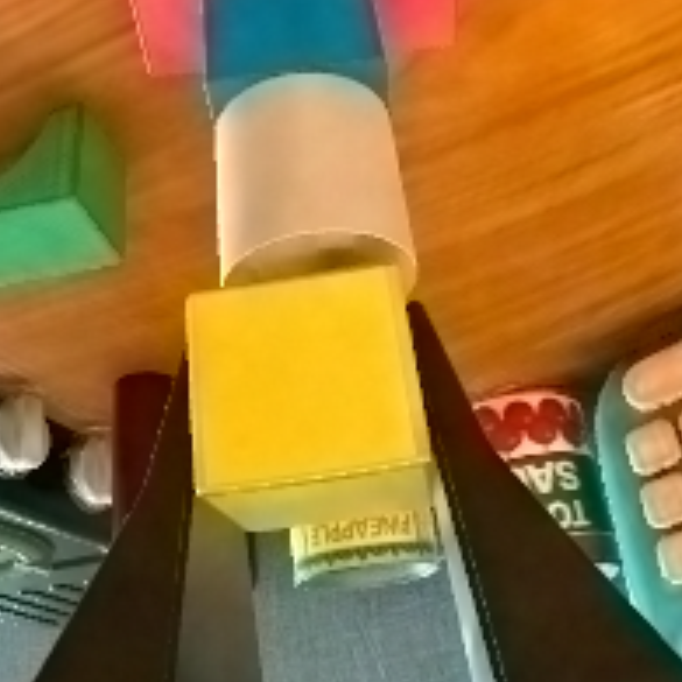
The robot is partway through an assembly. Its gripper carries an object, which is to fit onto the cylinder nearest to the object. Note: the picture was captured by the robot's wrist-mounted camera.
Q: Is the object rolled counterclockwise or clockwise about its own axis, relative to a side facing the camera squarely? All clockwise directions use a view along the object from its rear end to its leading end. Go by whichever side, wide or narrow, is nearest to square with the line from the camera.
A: counterclockwise
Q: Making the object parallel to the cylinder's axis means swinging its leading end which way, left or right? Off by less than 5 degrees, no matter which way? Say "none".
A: none
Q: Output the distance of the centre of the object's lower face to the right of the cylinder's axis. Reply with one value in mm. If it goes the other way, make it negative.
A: -2
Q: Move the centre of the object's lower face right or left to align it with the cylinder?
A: right
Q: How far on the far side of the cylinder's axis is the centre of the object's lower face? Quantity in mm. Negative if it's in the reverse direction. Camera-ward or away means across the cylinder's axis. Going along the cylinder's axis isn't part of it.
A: 3
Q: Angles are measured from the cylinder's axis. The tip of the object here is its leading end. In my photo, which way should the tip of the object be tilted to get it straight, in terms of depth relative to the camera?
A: Away from the camera
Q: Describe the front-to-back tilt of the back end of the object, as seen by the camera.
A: Leaning away from the camera
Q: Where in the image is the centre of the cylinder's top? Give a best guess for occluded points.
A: (320, 287)
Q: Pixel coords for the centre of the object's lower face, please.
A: (306, 316)
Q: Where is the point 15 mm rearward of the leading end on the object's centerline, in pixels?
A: (318, 413)
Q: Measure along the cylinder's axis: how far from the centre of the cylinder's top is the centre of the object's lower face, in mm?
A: 3 mm
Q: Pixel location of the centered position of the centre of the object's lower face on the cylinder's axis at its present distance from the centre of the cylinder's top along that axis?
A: (322, 305)
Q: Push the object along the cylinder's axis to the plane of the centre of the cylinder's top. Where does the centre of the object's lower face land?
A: (305, 297)
